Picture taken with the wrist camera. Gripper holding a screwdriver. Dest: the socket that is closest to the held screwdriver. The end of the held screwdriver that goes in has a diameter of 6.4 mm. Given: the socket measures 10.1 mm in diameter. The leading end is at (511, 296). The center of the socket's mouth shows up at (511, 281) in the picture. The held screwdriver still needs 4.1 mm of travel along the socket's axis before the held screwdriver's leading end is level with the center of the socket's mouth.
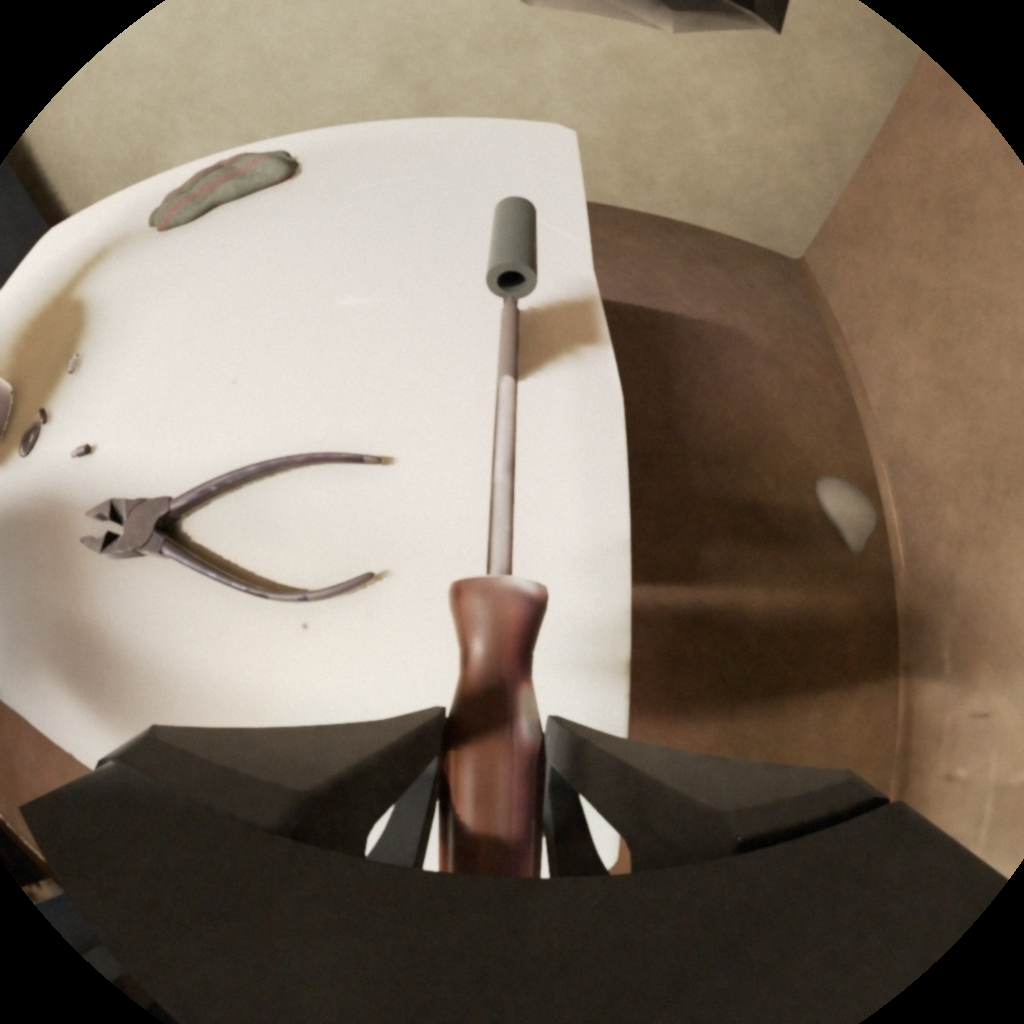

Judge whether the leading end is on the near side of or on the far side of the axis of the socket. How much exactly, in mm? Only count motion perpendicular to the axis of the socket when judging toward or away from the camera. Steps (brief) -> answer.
Leading end at (511, 296), socket at (511, 281)
Gap along the axis ≈ 4.1 mm
Pushed straight in, it lands at (511, 289)
Its miss has a component of 7.8 px to the far side
Scale that way ≈ 2.1 px/mm
Offset = 7.8 / 2.1 = 3.7 mm
So: Far side, 3.7 mm
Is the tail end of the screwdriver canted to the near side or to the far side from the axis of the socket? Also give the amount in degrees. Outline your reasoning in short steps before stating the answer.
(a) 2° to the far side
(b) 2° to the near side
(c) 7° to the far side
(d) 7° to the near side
If it were straight, the screwdriver would be seen about 42° from end-on
It's seen about 40° from end-on
Its tail end leans 42 - 40 = 2° to the near side, so its leading end points to the far side
So: b
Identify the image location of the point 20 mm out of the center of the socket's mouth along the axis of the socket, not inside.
(509, 320)
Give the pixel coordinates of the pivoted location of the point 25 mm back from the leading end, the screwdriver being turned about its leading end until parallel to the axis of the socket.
(508, 348)
